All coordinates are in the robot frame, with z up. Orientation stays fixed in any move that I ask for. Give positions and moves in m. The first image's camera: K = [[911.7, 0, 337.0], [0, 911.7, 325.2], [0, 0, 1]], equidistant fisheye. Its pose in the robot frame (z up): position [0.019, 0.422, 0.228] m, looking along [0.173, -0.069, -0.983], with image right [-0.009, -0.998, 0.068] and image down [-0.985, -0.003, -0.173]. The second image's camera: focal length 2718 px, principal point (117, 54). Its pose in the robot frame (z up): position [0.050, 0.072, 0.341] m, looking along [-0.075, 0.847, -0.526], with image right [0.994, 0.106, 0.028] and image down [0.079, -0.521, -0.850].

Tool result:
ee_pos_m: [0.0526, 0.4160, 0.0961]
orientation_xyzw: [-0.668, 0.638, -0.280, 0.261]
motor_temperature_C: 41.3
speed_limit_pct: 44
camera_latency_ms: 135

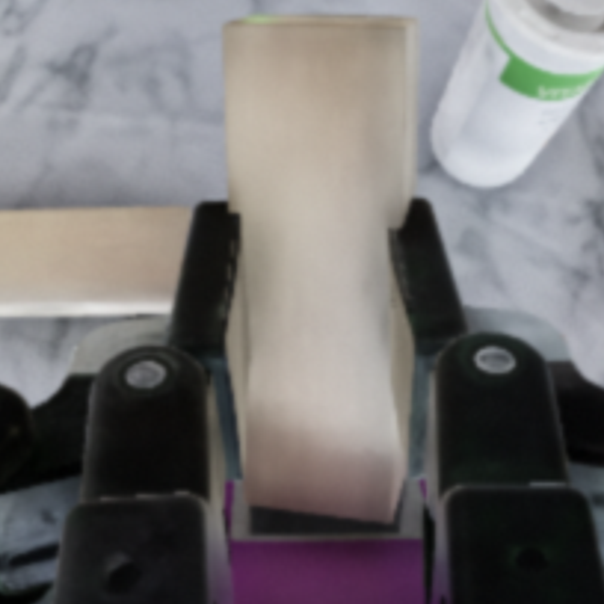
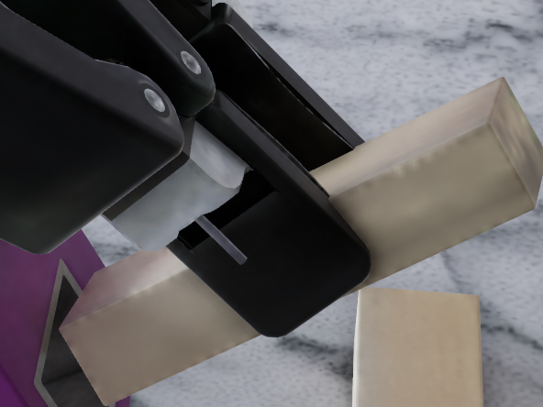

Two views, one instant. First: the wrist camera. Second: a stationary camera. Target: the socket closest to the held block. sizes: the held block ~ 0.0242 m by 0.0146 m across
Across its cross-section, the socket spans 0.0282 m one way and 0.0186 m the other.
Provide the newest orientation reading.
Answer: [-0.668, 0.638, -0.280, 0.261]
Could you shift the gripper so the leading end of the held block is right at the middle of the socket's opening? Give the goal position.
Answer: [0.0499, 0.4152, 0.0904]
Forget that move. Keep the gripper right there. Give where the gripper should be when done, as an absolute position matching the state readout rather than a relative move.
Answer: [0.0526, 0.4160, 0.0961]
